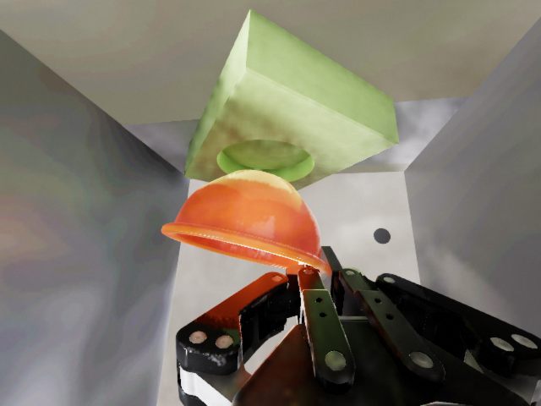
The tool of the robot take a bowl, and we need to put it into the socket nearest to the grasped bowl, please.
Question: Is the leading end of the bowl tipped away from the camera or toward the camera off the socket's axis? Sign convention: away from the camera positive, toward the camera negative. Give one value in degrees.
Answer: +1

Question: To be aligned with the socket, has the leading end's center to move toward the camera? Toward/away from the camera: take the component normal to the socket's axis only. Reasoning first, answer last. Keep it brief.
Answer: Leading end at (262, 185), socket at (265, 166)
Gap along the axis ≈ 23.6 mm
Pushed straight in, it lands at (264, 157)
Its miss has a component of 8.7 px toward the camera
Scale that way ≈ 0.57 px/mm
Offset = 8.7 / 0.57 = 15.3 mm
So: no

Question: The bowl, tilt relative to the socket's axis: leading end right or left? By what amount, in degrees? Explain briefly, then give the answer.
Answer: Leading end at (262, 185)
50 mm back along its center line: (245, 251)
If it were straight, that would be at (259, 254)
The difference has a component of 13.8 px left
At about 1.47 px/mm, that's 13.8 / 1.47 = 9.4 mm
Its tail end leans asin(9.4 / 50) = 11° that way, so its leading end points right
So: right, 11°
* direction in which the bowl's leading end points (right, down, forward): [0.22, -0.92, 0.32]
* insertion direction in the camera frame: [0.04, -0.96, 0.29]
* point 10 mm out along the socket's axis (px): (265, 177)
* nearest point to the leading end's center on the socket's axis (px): (264, 192)
